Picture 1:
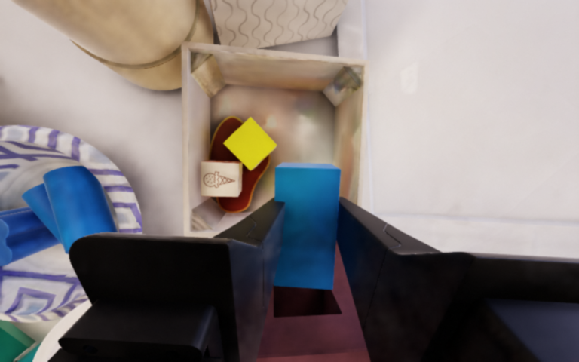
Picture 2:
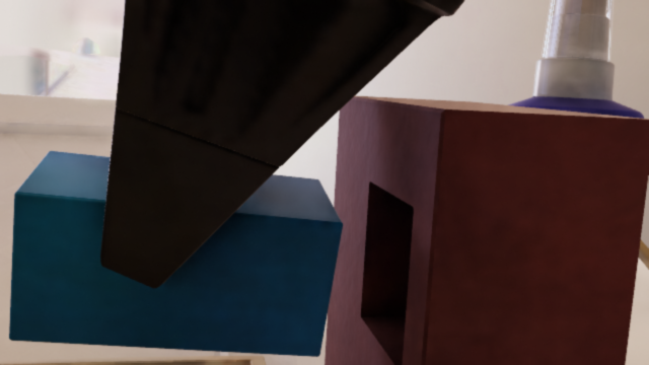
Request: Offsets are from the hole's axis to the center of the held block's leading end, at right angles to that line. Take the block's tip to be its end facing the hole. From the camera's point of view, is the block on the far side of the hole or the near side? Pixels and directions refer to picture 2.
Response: The near side

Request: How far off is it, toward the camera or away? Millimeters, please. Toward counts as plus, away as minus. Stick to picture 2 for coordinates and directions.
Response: +1.1 mm

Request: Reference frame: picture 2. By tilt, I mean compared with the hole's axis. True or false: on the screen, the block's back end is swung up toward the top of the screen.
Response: True

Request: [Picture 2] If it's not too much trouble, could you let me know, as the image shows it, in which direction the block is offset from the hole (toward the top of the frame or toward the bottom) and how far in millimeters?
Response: Toward the top of the frame, 1.3 mm
